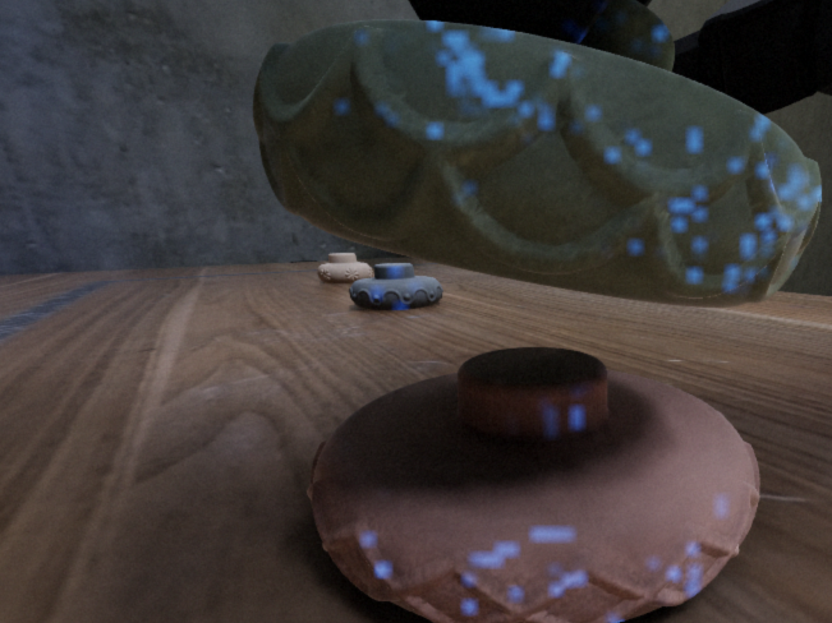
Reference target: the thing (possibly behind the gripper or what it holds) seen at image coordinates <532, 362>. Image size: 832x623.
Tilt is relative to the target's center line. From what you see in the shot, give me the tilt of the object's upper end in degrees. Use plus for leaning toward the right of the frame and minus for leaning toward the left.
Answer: 11°
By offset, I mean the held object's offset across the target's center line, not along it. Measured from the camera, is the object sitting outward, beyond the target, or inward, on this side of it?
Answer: Inward
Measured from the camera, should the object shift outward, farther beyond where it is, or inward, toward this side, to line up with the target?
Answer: Outward
